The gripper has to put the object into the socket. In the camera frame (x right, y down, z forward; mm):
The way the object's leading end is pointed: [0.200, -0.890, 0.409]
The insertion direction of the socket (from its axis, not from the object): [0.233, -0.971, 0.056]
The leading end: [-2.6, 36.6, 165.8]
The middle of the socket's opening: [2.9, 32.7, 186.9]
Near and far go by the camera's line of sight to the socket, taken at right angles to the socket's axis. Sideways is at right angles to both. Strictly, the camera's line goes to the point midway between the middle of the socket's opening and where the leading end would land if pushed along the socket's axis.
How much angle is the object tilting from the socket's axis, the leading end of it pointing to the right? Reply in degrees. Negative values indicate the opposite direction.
-2
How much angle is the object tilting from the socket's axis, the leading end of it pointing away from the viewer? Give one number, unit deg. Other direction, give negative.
21
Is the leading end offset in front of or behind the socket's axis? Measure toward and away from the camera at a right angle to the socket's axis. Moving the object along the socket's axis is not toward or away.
In front
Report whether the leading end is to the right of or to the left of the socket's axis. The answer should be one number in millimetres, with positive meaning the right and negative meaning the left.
-3.4
